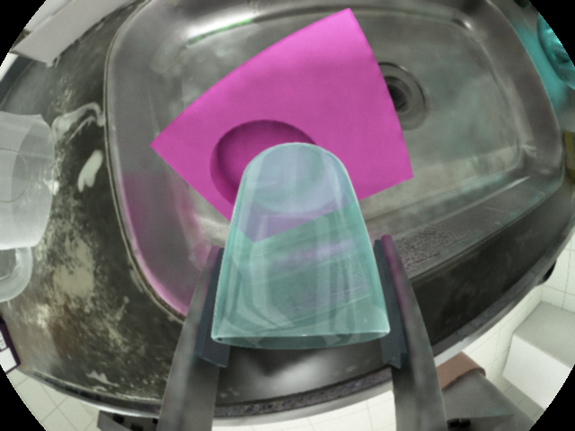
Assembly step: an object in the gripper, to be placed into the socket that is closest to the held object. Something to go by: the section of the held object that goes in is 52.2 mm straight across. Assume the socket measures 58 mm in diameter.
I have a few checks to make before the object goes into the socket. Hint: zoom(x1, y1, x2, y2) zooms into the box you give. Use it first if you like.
zoom(150, 30, 480, 360)
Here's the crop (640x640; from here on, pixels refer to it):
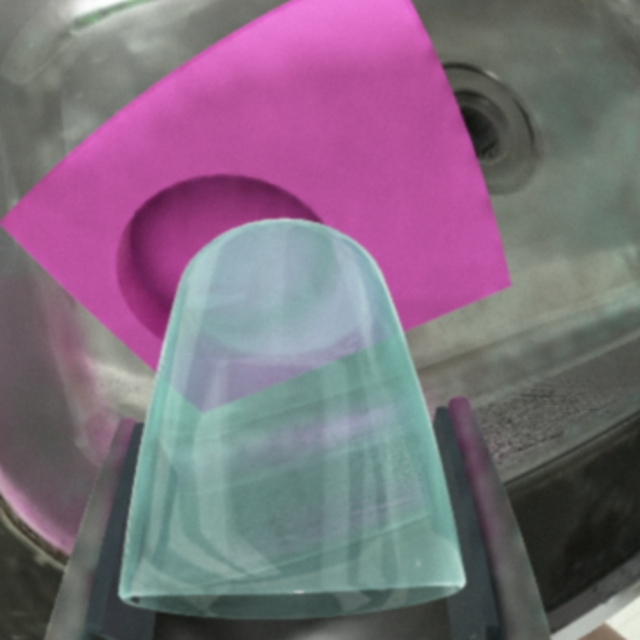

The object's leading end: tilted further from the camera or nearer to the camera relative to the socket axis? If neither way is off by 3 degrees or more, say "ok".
nearer

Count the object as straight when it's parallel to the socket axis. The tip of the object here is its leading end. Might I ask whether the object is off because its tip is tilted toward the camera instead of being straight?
Yes
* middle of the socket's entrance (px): [225, 280]
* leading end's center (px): [281, 299]
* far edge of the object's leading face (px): [274, 359]
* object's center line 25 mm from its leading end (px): [285, 382]
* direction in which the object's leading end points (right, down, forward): [-0.01, -0.79, 0.61]
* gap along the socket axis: 6.2 mm
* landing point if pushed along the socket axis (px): [280, 284]
